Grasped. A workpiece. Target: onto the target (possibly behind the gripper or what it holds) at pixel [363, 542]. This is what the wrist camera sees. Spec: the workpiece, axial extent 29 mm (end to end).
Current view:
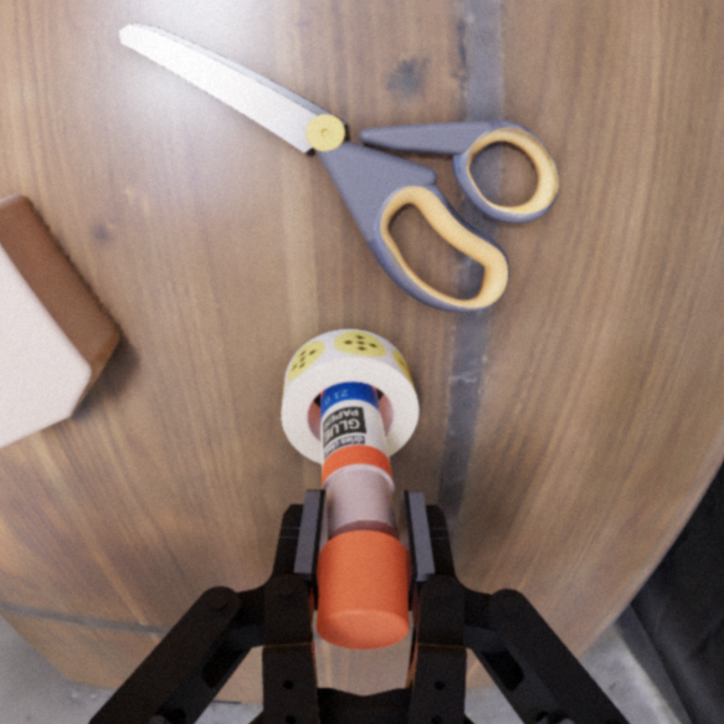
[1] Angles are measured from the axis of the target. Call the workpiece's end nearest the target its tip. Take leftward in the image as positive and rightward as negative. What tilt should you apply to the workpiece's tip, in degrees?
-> 5°

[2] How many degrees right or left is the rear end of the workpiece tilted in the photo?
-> 5° left.

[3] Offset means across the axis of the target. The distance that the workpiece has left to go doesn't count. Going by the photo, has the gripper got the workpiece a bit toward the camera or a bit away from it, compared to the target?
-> A bit toward the camera, 1.7 mm.

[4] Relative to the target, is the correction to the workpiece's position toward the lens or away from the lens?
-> Away from the lens

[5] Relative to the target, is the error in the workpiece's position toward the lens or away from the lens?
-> Toward the lens
